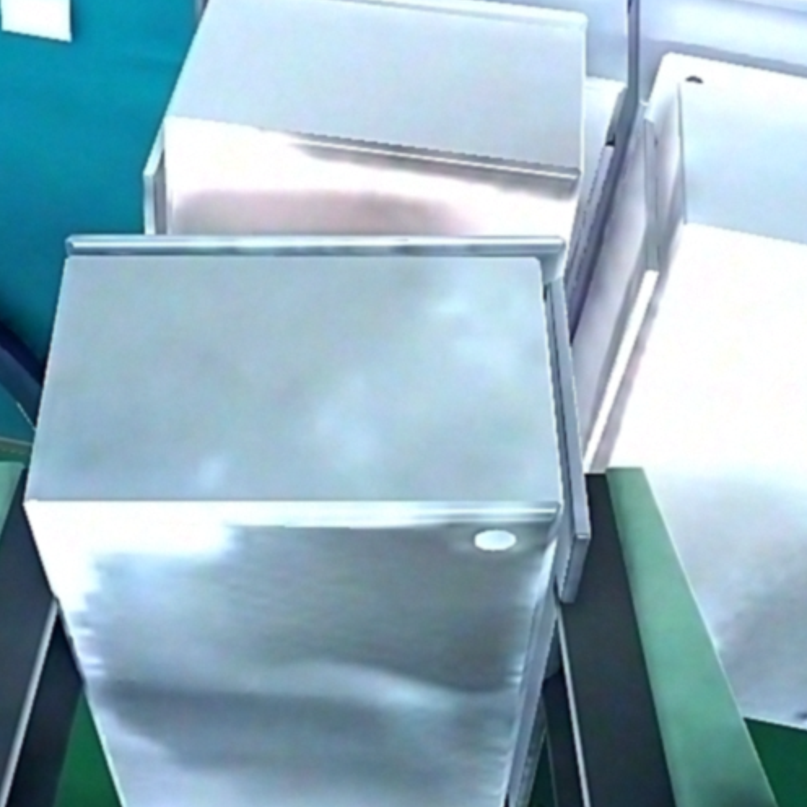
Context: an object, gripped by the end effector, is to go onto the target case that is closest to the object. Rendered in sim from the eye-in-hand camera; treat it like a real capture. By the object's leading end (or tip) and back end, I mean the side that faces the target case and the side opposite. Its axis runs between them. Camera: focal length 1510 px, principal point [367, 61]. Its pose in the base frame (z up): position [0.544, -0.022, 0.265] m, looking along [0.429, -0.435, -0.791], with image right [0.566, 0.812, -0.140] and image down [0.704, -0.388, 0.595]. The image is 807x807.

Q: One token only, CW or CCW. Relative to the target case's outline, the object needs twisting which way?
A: CW
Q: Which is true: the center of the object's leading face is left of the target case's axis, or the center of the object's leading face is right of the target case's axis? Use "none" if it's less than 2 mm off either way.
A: none
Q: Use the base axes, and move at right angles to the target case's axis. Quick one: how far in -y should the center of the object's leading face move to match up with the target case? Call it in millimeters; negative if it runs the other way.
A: 2
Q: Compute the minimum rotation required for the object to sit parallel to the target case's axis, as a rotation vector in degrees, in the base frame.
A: [1, -12, 0]
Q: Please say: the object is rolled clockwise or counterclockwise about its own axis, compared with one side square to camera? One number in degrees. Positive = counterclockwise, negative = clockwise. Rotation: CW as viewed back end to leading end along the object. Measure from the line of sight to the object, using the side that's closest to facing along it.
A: 2
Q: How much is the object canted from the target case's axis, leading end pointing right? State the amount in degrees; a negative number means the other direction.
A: -9
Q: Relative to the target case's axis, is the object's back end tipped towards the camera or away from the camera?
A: Away
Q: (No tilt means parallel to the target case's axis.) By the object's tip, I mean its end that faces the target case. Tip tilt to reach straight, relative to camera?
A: 8° away from the camera.
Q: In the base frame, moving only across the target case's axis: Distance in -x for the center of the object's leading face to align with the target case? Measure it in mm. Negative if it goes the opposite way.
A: -2
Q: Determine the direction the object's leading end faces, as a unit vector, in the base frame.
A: [-0.20, -0.03, -0.98]
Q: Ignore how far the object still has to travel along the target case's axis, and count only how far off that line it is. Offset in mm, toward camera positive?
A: 3 mm
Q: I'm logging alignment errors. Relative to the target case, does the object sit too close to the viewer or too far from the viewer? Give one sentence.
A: It sits too close to the viewer.
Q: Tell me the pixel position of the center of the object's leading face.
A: [324, 482]
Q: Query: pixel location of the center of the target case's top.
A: [334, 422]
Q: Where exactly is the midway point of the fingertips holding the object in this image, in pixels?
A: [316, 521]
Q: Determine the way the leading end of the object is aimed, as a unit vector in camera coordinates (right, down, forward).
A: [0.00, -0.72, 0.70]
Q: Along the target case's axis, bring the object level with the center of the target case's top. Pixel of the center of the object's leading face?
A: [338, 411]
